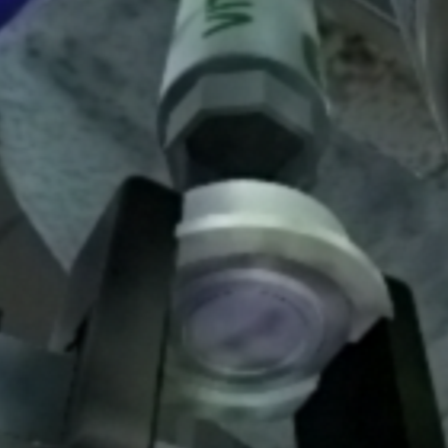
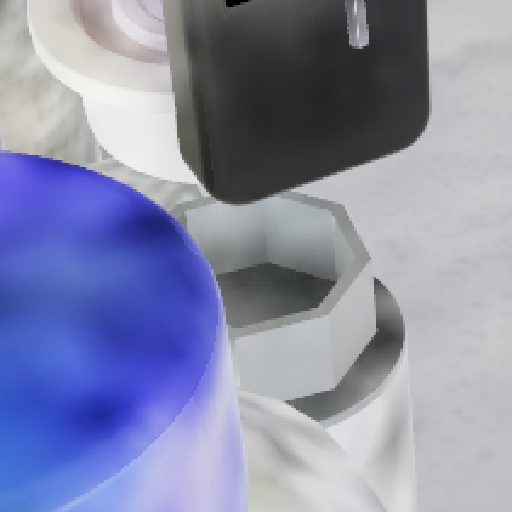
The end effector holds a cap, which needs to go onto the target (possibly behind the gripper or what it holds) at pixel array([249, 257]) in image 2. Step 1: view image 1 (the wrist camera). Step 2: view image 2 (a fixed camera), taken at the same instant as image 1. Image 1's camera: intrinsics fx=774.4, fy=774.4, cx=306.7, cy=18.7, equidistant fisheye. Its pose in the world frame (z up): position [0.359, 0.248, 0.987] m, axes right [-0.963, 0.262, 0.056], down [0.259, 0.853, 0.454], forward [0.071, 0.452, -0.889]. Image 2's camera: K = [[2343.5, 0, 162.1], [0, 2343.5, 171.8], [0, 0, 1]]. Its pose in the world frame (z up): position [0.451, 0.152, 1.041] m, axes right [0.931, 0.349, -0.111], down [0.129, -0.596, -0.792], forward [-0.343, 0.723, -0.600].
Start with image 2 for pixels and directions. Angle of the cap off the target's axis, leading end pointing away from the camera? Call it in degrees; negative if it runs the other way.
2
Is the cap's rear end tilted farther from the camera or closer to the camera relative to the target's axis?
Closer
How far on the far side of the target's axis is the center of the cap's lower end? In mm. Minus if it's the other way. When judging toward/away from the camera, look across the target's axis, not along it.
1.4
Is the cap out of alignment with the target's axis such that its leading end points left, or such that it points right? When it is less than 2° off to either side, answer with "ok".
Right
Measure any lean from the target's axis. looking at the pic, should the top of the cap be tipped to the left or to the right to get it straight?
right
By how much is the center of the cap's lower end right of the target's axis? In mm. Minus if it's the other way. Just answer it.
0.8
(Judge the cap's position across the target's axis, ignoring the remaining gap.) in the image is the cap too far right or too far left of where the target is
too far right
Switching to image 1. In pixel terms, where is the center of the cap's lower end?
[242, 266]
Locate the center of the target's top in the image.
[242, 167]
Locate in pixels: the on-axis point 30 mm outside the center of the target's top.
[239, 320]
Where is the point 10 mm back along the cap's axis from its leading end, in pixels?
[245, 320]
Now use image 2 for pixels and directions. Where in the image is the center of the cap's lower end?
[238, 88]
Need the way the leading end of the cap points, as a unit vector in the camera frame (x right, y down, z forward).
[0.18, 0.77, 0.62]
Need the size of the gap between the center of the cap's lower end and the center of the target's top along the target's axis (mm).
19.2
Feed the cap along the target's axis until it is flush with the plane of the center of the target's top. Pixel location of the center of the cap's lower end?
[256, 248]
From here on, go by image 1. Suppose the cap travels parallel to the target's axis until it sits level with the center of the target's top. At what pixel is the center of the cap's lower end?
[244, 175]
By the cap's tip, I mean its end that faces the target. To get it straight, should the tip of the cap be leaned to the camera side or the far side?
Lean it 4° to the camera side.
